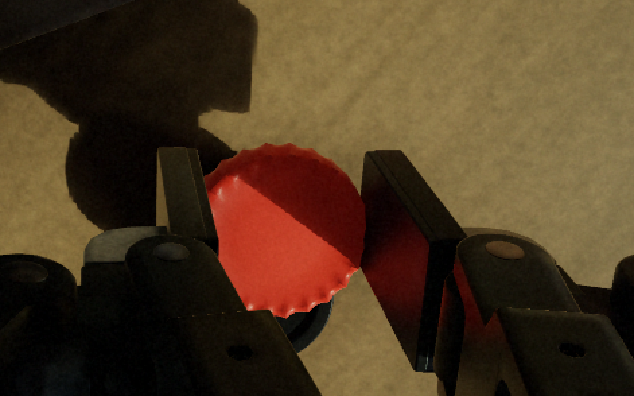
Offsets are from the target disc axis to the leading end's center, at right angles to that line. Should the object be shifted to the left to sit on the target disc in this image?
Yes

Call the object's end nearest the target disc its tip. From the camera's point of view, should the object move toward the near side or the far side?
Toward the far side.

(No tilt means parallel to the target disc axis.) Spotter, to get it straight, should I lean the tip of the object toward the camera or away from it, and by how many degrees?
Toward the camera, 2°

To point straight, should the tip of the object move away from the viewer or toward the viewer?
toward

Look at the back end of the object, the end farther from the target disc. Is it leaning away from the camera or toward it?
Toward it

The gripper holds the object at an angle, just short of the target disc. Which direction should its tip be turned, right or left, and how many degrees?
Right, 8 degrees

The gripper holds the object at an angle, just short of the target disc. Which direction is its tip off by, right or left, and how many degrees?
Left, 8 degrees

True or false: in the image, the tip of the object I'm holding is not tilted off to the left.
False
